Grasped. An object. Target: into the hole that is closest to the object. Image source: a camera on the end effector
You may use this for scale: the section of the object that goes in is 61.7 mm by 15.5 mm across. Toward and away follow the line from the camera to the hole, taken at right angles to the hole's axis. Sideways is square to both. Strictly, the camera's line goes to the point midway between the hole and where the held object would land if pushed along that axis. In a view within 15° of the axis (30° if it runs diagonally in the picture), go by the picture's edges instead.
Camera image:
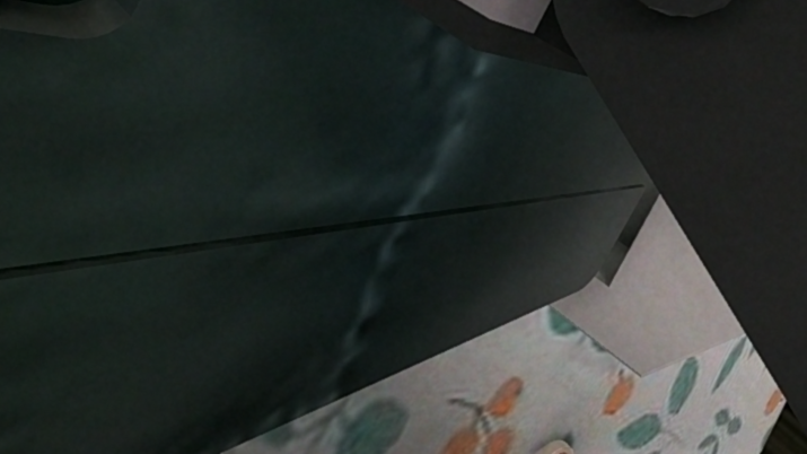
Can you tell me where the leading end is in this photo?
[623, 167]
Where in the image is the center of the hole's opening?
[633, 164]
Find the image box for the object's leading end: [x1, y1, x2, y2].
[551, 60, 702, 276]
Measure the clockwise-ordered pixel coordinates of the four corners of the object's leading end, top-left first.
[651, 60], [702, 89], [595, 276], [551, 240]
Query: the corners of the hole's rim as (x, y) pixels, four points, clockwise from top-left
[658, 39], [725, 74], [608, 287], [551, 245]
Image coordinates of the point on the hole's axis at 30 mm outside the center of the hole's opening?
[595, 186]
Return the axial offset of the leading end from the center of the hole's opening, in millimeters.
4 mm
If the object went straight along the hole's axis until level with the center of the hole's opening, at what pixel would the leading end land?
[627, 165]
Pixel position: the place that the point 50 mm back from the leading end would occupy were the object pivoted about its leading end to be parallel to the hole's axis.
[543, 212]
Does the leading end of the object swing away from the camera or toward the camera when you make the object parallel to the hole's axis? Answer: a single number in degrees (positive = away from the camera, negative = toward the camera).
0
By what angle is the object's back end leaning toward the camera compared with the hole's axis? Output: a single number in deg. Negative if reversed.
0
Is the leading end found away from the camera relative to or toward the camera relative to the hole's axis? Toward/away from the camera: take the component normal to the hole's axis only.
Away
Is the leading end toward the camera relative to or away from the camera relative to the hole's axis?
Away
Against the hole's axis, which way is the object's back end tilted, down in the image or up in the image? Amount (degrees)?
Up, 9 degrees
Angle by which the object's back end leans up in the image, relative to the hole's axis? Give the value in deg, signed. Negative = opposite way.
9
